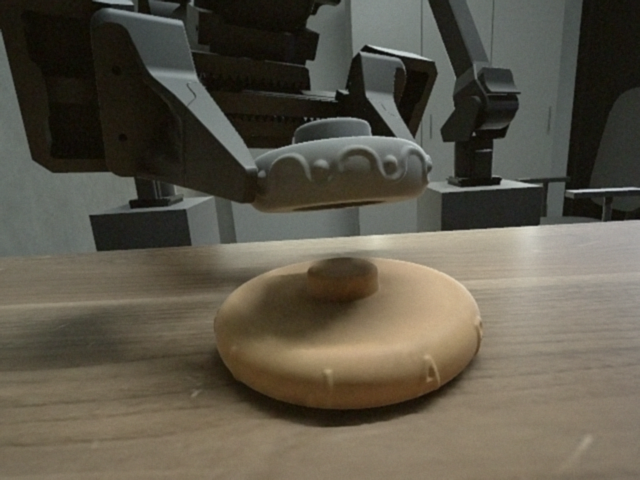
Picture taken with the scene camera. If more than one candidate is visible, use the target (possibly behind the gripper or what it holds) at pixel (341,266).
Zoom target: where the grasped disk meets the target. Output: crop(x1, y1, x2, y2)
crop(220, 80, 460, 320)
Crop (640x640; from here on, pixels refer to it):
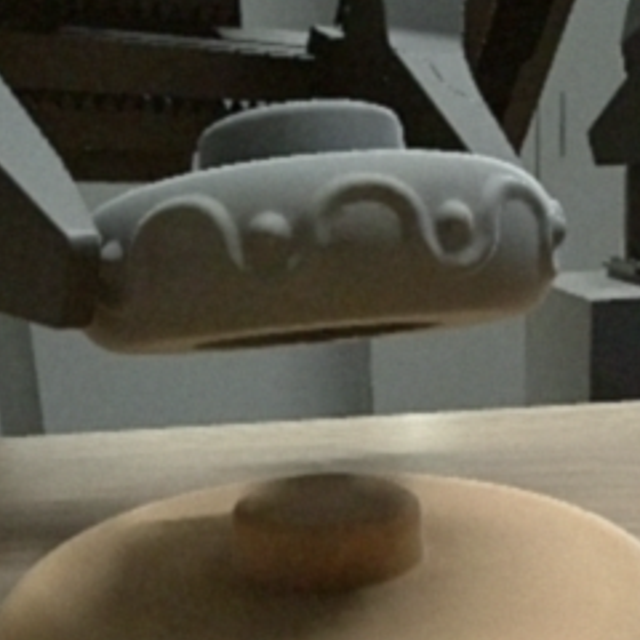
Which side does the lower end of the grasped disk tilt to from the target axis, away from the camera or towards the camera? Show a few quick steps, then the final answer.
If it were straight, the grasped disk would be seen about 81° from end-on
It's seen about 93° from end-on
Its top leans 93 - 81 = 12° away from the camera, so its lower end points towards the camera
Final answer: Towards
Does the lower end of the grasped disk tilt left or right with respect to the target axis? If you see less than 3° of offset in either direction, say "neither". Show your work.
Lower end at (316, 336)
20 mm back along its center line: (302, 178)
If it were straight, that would be at (307, 174)
The difference has a component of 5.8 px left
At about 8.05 px/mm, that's 5.8 / 8.05 = 0.7 mm
Its top leans asin(0.7 / 20) = 2° that way, so its lower end points right
Final answer: neither
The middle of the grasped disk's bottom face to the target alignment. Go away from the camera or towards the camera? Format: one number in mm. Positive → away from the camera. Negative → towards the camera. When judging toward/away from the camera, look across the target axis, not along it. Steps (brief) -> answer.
Lower end at (316, 336), target at (324, 496)
Gap along the axis ≈ 22.8 mm
Pushed straight on, it lands at (325, 506)
Its miss has a component of 9.6 px towards the camera
Scale that way ≈ 2.36 px/mm
Offset = 9.6 / 2.36 = 4.1 mm
Final answer: 4.1
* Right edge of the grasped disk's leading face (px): (538, 315)
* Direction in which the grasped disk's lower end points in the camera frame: [0.09, 1.00, 0.04]
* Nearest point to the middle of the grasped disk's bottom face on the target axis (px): (316, 331)
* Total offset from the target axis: 4.1 mm
